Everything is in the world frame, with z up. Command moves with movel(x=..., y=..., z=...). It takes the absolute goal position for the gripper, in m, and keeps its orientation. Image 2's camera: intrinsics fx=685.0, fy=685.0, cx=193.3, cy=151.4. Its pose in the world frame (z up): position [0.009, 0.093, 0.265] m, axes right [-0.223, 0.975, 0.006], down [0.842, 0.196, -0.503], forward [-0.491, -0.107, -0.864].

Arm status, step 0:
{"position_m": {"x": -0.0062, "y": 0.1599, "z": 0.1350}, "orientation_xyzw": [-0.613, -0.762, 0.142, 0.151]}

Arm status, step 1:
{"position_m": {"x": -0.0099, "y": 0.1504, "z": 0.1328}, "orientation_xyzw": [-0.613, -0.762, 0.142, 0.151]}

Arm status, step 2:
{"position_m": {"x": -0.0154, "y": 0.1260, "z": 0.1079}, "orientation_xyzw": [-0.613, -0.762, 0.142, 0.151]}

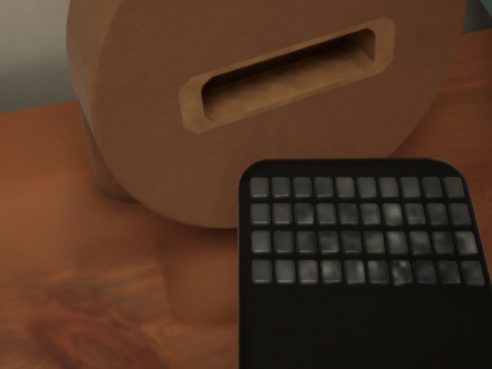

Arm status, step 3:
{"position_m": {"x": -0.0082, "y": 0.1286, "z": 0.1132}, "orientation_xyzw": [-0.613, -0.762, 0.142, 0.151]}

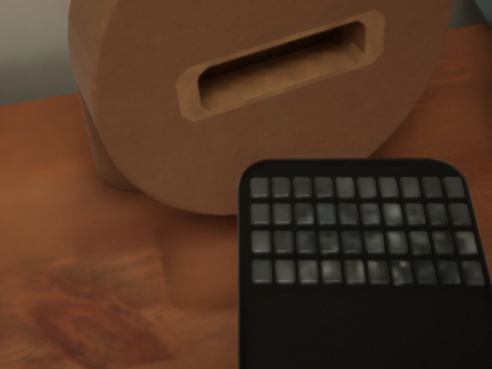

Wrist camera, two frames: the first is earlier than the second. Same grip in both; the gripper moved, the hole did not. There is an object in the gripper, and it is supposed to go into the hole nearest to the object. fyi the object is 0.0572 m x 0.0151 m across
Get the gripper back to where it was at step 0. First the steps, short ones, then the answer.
Now at {"x": -0.0082, "y": 0.1286, "z": 0.1132}
Move by {"x": 0.0020, "y": 0.0313, "z": 0.0218}
x: -0.0082 + 0.0020 = -0.0062
y: 0.1286 + 0.0313 = 0.1599
z: 0.1132 + 0.0218 = 0.1350
Final answer: movel(x=-0.0062, y=0.1599, z=0.1350)

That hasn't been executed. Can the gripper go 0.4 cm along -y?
movel(x=-0.0082, y=0.1246, z=0.1132)
